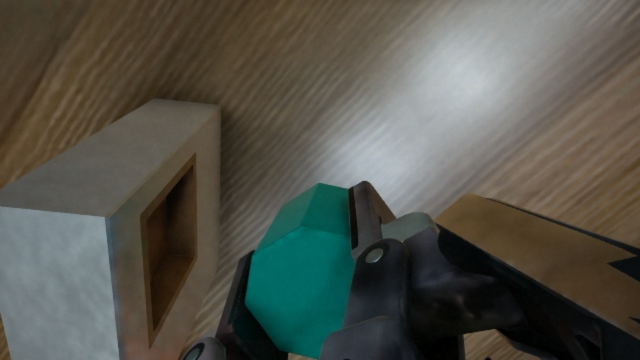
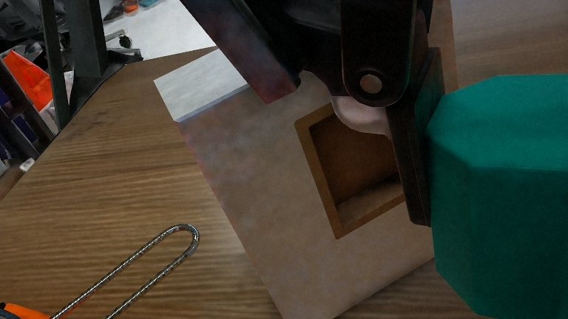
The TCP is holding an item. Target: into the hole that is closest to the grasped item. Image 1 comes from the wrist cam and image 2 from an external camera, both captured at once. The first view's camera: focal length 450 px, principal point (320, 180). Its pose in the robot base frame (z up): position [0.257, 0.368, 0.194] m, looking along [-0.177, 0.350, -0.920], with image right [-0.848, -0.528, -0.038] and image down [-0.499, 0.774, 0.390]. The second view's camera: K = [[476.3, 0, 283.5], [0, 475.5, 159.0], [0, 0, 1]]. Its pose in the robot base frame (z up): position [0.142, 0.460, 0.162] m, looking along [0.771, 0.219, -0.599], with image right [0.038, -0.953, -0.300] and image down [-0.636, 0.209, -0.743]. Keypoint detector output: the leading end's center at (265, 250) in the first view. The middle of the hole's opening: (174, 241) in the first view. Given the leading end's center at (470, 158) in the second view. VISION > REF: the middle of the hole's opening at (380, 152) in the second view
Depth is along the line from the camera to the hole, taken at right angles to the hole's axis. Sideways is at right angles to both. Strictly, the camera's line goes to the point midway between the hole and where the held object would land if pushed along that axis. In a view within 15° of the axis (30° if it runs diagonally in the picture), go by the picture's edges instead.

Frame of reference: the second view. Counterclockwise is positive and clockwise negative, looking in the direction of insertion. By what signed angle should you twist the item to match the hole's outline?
+6°
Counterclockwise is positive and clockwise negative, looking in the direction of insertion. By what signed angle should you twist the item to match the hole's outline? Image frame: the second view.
+6°
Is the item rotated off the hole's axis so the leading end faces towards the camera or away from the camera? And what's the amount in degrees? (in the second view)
Away, 7 deg
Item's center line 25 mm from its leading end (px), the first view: (345, 268)
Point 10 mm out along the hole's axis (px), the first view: (204, 244)
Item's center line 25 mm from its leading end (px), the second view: (546, 210)
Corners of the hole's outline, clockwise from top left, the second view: (307, 127), (424, 65), (439, 172), (342, 228)
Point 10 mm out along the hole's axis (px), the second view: (398, 167)
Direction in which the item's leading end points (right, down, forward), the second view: [-0.29, -0.43, 0.85]
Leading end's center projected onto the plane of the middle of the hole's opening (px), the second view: (396, 107)
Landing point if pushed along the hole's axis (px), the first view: (160, 239)
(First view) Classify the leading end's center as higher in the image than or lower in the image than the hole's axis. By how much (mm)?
Higher, 0.3 mm
